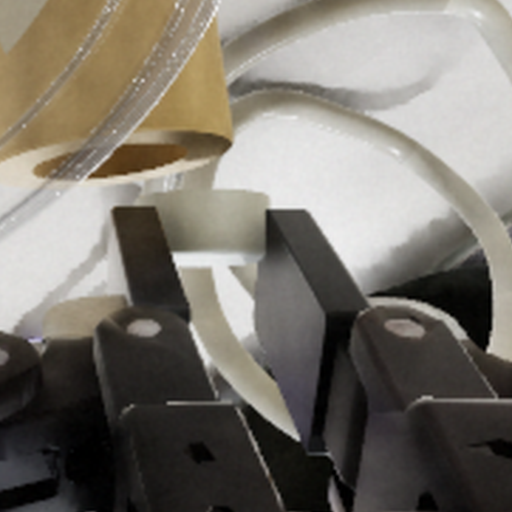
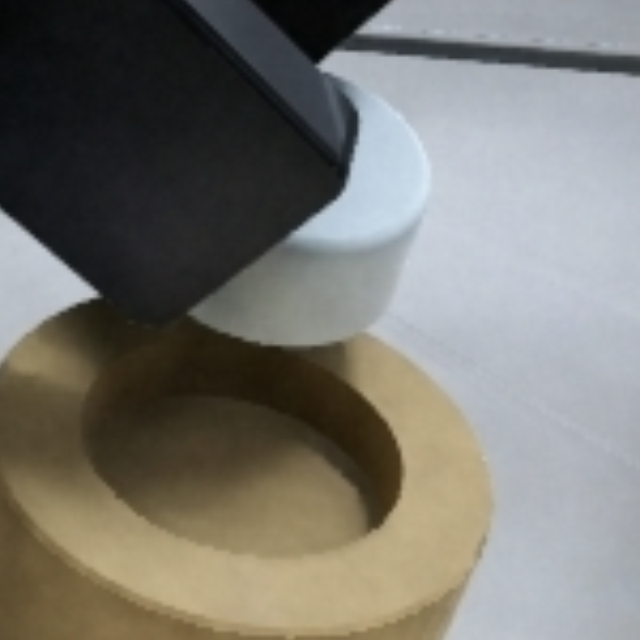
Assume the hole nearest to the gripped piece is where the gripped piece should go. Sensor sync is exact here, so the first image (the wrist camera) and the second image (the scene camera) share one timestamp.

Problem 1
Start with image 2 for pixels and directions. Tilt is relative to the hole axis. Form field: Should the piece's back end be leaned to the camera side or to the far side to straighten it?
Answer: The back end should be leaned 7° to the far side.
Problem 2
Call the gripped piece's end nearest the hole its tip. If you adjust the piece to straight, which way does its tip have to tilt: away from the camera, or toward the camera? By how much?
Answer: Toward the camera, 7 degrees
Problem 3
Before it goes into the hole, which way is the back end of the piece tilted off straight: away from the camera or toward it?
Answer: The back end is tilted 7° toward the camera.
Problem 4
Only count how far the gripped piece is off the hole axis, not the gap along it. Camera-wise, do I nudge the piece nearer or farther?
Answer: nearer
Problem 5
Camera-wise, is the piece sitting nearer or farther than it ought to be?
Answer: farther
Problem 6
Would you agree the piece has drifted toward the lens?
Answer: No
